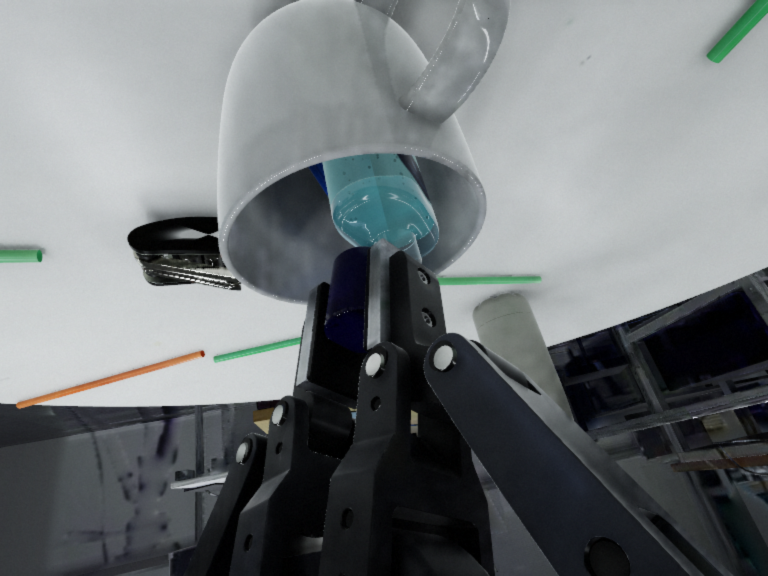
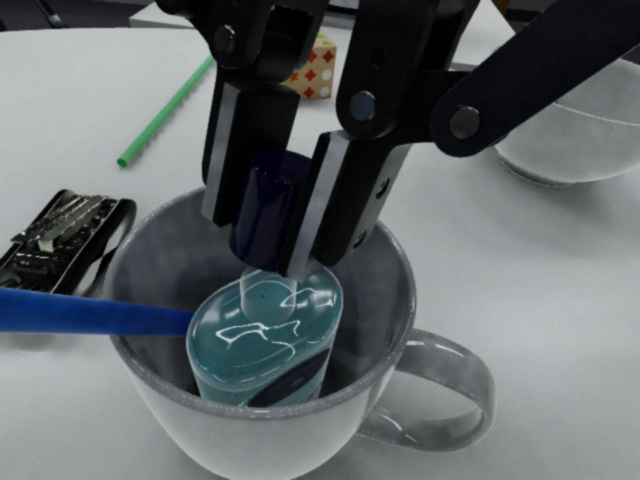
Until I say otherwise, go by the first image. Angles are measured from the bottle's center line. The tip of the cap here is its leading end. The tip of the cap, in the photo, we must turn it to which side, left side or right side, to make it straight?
left
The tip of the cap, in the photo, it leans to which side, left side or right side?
right
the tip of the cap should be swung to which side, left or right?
left
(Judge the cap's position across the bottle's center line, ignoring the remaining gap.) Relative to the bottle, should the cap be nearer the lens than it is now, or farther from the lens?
Farther
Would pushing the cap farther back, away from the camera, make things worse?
No
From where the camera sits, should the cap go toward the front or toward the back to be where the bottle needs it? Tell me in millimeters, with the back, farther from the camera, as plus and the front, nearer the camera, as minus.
+2.1 mm
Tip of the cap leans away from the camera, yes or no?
Yes
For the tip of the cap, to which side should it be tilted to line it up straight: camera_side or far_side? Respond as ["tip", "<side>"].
["tip", "camera_side"]
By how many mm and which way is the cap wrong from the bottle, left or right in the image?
11.8 mm left
